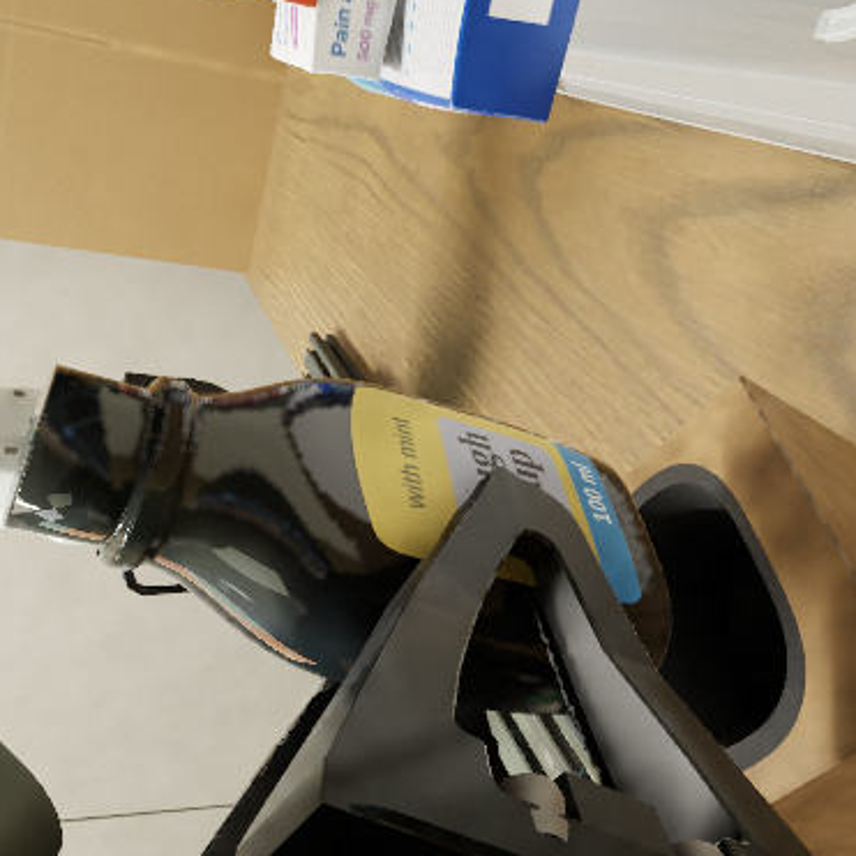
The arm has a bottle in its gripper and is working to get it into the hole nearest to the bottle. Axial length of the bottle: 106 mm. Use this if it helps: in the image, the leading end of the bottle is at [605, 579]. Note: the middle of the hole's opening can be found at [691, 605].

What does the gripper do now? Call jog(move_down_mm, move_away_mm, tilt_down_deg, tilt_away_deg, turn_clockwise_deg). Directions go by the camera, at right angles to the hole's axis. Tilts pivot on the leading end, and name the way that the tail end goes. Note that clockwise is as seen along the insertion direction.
jog(-1.7, 2.6, -7, -5, 0)
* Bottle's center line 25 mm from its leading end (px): [497, 553]
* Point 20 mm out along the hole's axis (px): [625, 577]
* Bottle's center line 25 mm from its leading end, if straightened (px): [508, 540]
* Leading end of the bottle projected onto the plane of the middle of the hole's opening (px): [698, 616]
